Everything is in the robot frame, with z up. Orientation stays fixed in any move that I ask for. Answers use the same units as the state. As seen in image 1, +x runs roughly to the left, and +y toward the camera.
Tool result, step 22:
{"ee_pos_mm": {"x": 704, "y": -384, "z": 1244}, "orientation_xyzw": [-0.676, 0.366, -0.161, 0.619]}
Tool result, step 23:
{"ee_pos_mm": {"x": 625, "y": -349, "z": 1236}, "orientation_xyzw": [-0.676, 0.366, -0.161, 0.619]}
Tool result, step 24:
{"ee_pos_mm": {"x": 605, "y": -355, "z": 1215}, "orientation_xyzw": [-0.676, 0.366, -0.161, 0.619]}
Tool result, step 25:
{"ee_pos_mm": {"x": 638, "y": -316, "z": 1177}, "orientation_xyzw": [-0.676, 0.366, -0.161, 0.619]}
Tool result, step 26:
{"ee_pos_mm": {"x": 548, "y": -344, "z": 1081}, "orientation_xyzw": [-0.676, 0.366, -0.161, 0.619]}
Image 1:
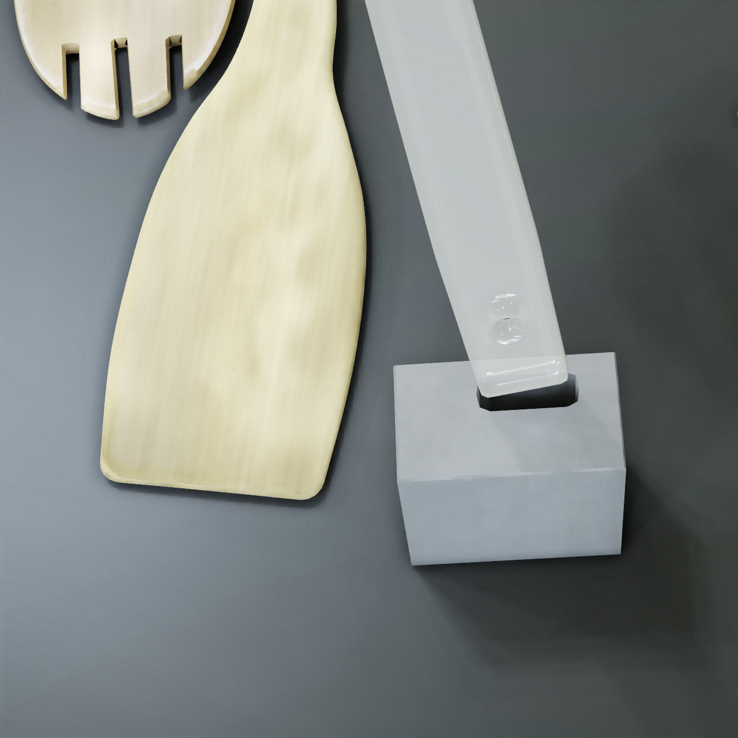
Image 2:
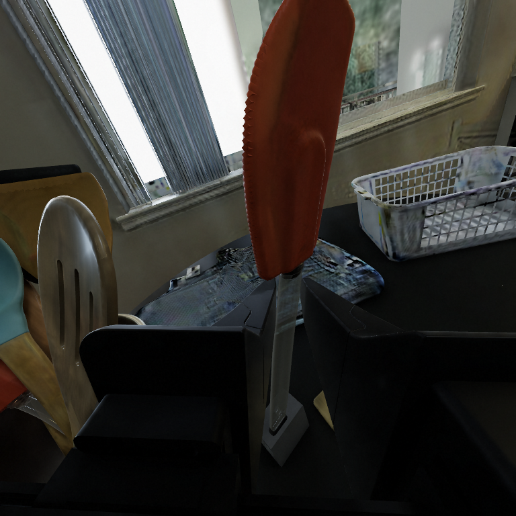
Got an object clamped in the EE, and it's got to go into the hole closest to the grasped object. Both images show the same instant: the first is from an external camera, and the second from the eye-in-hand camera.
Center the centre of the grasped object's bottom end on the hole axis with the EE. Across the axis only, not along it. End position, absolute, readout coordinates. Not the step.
{"x": 548, "y": -344, "z": 1081}

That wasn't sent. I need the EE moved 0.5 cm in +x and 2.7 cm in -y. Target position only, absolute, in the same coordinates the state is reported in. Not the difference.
{"x": 553, "y": -371, "z": 1081}

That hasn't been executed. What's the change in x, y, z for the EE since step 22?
{"x": -156, "y": 40, "z": -163}

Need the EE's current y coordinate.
-344 mm

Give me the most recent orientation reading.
[-0.676, 0.366, -0.161, 0.619]
